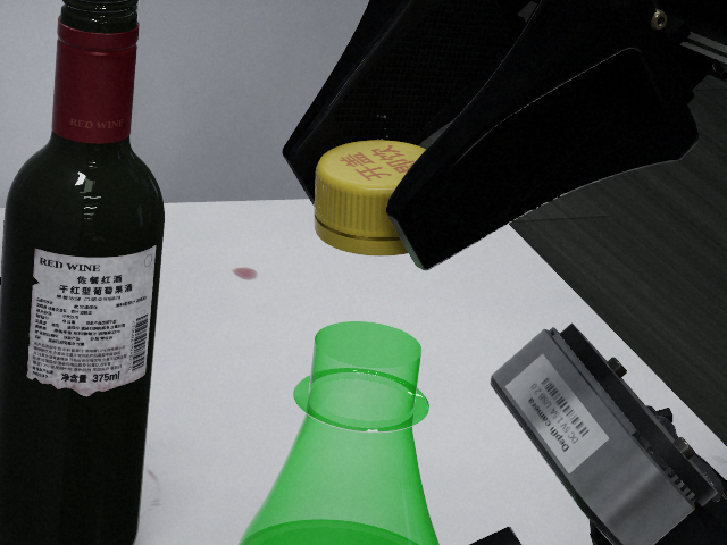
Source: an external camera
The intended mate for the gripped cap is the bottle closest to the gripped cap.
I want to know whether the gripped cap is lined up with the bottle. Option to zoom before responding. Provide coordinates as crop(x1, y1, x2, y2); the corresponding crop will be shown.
crop(250, 130, 530, 410)
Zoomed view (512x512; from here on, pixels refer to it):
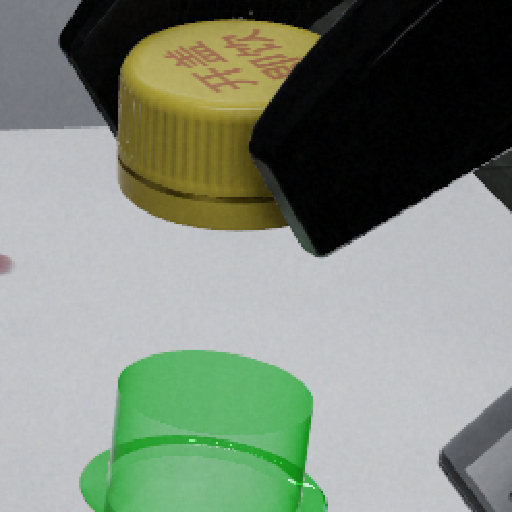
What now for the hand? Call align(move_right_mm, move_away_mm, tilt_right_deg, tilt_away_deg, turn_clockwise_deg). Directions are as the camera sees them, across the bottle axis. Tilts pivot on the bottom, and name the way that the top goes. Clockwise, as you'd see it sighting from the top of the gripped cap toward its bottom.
align(0.7, -0.2, 5, 4, 0)
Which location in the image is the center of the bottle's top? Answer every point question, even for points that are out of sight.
[216, 392]
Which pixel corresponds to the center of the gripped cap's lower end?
[235, 179]
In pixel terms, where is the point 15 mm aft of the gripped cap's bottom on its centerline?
[237, 74]
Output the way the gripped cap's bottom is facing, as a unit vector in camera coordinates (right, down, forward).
[-0.01, 0.90, 0.44]
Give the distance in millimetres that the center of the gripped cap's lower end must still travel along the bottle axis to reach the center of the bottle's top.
30.2 mm
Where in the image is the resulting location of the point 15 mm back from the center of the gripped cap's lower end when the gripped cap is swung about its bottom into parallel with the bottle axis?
[248, 72]
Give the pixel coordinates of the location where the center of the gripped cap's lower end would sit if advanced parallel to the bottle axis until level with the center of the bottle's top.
[210, 390]
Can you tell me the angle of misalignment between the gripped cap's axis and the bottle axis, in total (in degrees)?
6°
